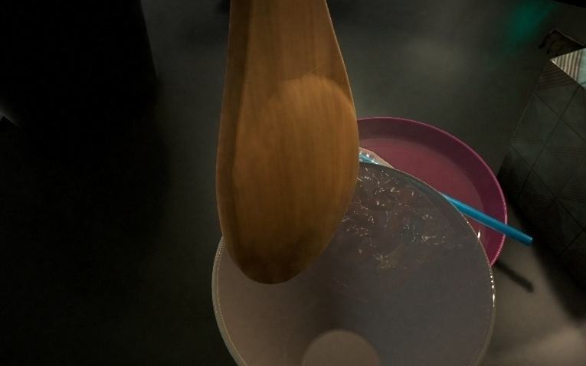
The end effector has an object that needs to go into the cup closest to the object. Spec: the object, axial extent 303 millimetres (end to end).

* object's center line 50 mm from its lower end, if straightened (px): [283, 183]
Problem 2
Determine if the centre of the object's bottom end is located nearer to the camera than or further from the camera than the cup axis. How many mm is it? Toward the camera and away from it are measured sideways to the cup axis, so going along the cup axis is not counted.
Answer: nearer, 0.1 mm
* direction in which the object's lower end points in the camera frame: [0.09, 0.75, 0.66]
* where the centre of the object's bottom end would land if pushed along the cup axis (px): [298, 269]
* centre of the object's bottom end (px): [298, 267]
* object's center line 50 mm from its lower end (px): [282, 155]
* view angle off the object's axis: 37.1 degrees
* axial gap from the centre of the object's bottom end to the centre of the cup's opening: 2.2 mm
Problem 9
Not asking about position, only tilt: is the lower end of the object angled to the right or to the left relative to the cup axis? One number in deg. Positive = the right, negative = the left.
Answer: +0.5
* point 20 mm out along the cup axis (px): [349, 240]
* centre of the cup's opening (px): [347, 267]
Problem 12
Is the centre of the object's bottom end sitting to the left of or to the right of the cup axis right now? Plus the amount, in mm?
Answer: left, 17.3 mm
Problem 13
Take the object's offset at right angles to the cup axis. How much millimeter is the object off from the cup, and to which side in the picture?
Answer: 17.3 mm to the left
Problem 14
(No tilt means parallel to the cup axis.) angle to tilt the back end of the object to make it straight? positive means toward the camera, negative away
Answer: +12.2°
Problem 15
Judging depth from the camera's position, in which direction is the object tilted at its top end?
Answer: Away from the camera's position
